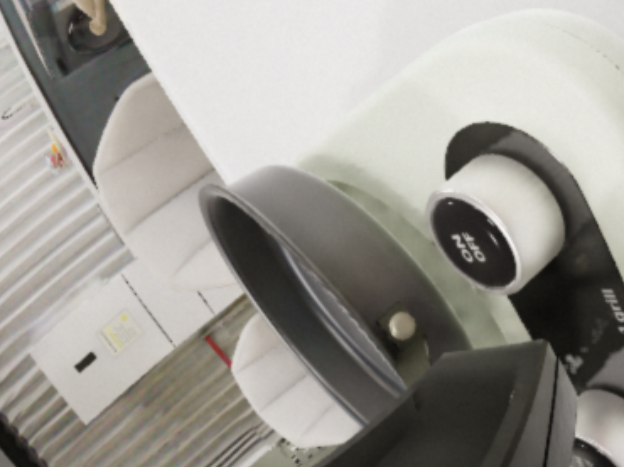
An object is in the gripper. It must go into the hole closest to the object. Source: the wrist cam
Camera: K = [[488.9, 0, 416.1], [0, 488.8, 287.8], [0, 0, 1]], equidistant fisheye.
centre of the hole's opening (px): (398, 315)
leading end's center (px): (369, 301)
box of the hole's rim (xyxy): [299, 180, 523, 427]
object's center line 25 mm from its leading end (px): (327, 337)
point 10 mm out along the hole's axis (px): (384, 327)
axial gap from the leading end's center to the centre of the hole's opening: 14.6 mm
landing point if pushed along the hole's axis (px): (392, 281)
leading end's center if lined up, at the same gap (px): (377, 333)
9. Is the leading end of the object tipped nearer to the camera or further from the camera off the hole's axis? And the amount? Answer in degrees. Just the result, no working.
1° nearer
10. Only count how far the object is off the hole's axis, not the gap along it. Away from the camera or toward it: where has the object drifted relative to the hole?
Toward it
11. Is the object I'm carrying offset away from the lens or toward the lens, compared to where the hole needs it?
It's offset toward the lens.
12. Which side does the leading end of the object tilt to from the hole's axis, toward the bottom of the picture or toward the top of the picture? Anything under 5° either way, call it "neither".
neither
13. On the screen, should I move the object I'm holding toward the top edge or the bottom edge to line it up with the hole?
bottom
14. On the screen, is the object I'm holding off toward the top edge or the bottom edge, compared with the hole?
top
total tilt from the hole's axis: 1°
